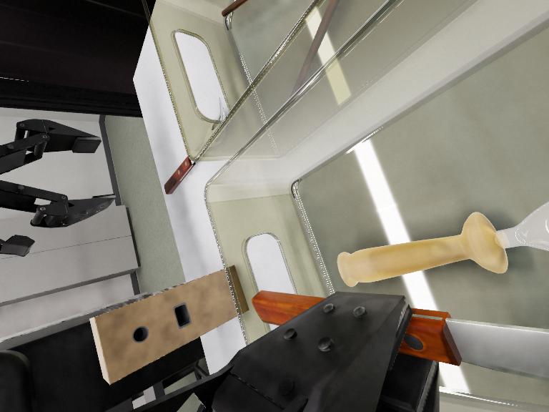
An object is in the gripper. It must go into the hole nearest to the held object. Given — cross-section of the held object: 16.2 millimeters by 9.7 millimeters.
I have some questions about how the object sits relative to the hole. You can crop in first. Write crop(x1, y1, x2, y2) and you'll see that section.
crop(140, 200, 310, 370)
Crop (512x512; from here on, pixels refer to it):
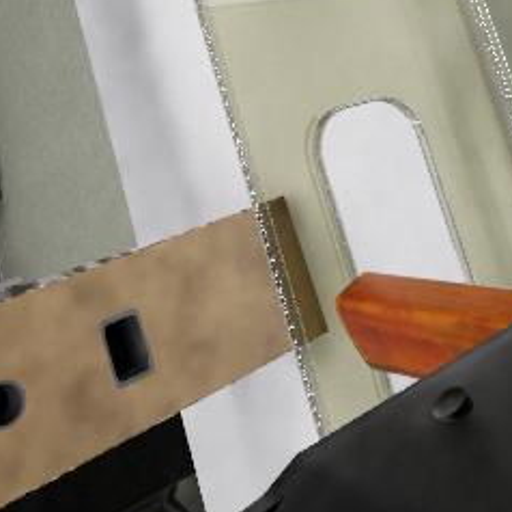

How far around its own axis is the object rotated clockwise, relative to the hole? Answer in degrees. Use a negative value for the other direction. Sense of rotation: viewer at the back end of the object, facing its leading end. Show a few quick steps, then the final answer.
Across its leading end, its midline runs from [347, 336] to [383, 301]
Matched to the hole, that would run from [344, 329] to [385, 308]
So it's rolled about 16° counterclockwise
Final answer: -16

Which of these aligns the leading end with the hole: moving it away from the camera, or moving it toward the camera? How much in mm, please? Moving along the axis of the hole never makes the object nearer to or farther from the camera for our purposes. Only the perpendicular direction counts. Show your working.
Leading end at [365, 318], hole at [127, 347]
Gap along the axis ≈ 124.7 mm
Pushed straight in, it lands at [134, 347]
Its miss has a component of 7.0 px away from the camera
Scale that way ≈ 3.33 px/mm
Offset = 7.0 / 3.33 = 2.1 mm
Final answer: Toward, 2.1 mm

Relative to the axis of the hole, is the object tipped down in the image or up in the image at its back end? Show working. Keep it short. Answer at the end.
Leading end at [365, 318]
20 mm back along its center line: [430, 330]
If it were straight, that would be at [431, 310]
The difference has a component of 19.0 px down in the image
At about 6.34 px/mm, that's 19.0 / 6.34 = 3.0 mm
Its back end leans asin(3.0 / 20) = 9° that way, so its leading end points up in the image
Final answer: Down

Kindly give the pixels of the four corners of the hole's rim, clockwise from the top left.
[102, 326], [135, 312], [152, 367], [118, 384]

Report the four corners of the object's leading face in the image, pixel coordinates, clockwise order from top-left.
[327, 300], [363, 267], [402, 336], [367, 371]

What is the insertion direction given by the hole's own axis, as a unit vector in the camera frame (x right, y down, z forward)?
[-0.60, 0.35, 0.72]

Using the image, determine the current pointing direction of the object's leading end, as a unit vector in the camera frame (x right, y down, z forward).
[-0.59, 0.21, 0.78]
